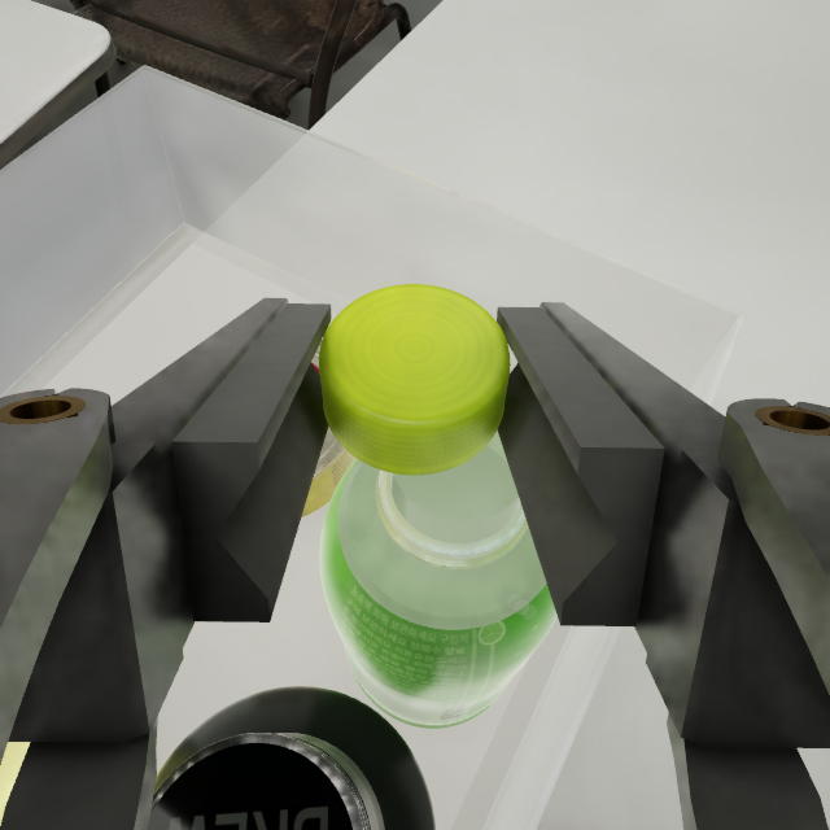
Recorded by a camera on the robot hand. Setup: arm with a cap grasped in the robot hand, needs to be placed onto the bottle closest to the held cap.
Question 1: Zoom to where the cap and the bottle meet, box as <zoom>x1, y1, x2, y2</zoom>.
<zoom>160, 200, 520, 560</zoom>
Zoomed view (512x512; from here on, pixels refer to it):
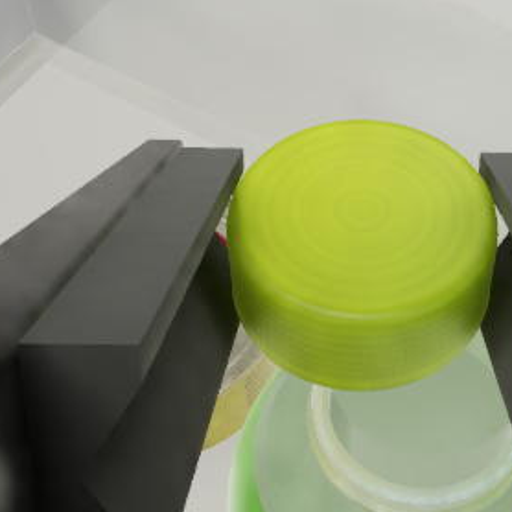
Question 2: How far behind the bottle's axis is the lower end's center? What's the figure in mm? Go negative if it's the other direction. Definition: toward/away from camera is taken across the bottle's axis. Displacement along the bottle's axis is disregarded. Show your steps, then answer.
Lower end at (361, 280), bottle at (428, 360)
Gap along the axis ≈ 10.9 mm
Pushed straight on, it lands at (360, 324)
Its miss has a component of 29.5 px away from the viewer
Scale that way ≈ 6.92 px/mm
Offset = 29.5 / 6.92 = 4.3 mm
So: 4.3
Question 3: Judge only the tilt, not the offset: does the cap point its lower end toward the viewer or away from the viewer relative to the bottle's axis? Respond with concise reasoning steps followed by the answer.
Lower end at (361, 280)
10 mm back along its center line: (362, 227)
If it were straight, that would be at (362, 233)
The difference has a component of 6.6 px away from the viewer
At about 7.49 px/mm, that's 6.6 / 7.49 = 0.9 mm
Its top leans asin(0.9 / 10) = 5° that way, so its lower end points toward the viewer
So: Toward
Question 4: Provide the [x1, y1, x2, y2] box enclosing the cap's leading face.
[232, 185, 489, 391]
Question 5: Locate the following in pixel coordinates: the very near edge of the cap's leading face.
(347, 391)
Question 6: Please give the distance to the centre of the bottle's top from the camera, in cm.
12.3 cm
